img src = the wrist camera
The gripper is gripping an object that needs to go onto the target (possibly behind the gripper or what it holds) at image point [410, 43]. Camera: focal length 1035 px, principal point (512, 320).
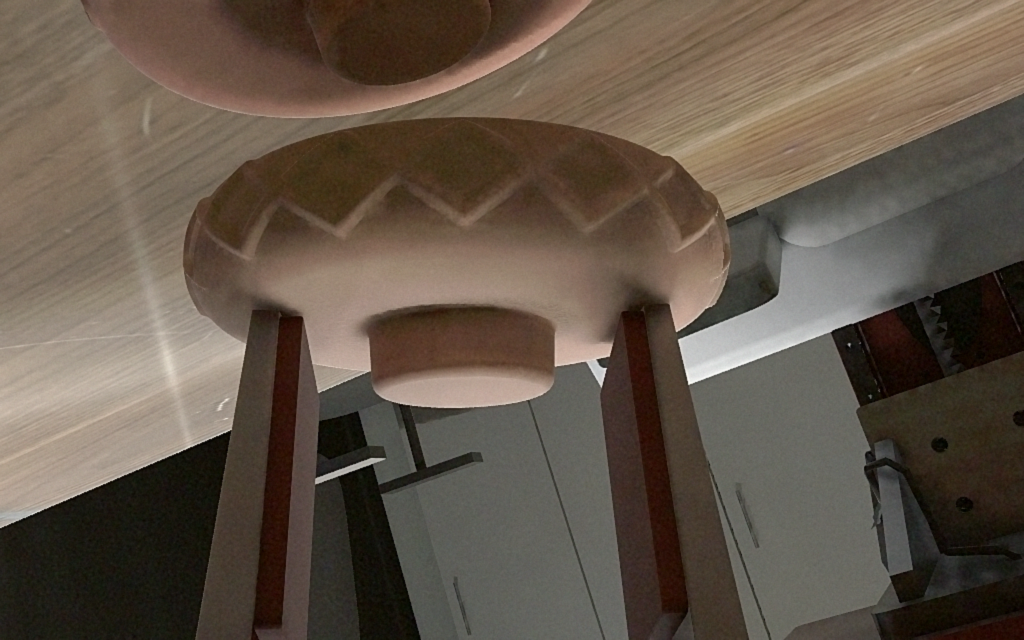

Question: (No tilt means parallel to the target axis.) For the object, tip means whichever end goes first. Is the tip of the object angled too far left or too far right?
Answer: Too far right
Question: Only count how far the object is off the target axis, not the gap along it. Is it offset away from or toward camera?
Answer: Away
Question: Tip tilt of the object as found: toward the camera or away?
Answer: As found, the tip is tilted 2° away from the camera.
